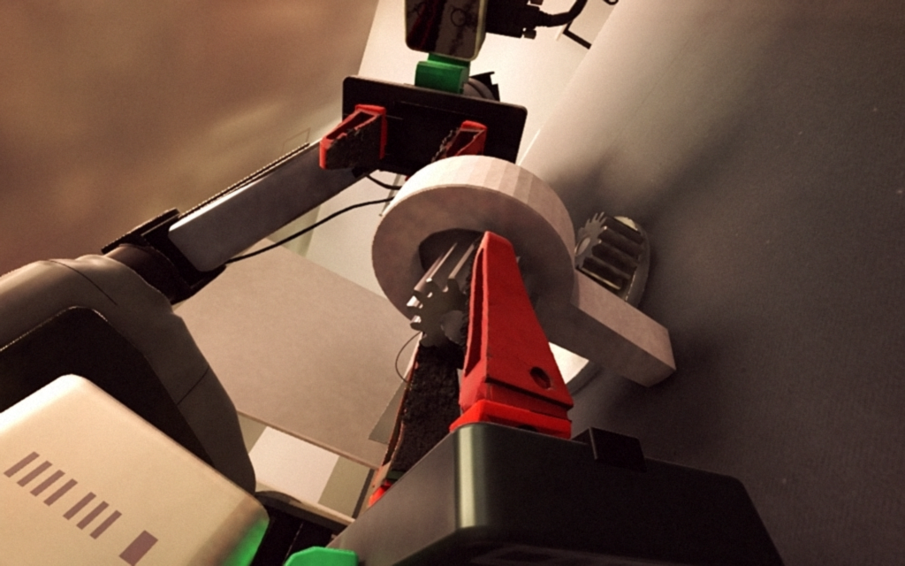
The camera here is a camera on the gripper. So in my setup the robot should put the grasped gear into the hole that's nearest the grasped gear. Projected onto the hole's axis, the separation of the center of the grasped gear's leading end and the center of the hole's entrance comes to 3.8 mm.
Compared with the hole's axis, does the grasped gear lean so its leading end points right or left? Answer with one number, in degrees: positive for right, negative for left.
9

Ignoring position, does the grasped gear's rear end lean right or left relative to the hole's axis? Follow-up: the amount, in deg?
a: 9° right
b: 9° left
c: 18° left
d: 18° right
b

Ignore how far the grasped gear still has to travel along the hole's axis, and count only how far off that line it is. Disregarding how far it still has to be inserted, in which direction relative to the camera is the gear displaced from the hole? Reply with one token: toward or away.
toward

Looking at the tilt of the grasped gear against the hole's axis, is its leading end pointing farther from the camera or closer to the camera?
Farther
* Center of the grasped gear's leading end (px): (485, 287)
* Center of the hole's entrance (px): (466, 279)
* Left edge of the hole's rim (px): (410, 261)
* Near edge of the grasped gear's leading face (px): (500, 243)
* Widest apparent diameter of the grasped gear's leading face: 109 px
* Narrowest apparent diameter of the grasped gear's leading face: 83 px
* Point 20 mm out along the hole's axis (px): (454, 313)
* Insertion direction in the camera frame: [0.24, -0.64, 0.73]
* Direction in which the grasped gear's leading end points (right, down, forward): [0.38, -0.56, 0.74]
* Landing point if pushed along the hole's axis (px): (487, 280)
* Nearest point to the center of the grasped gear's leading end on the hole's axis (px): (464, 285)
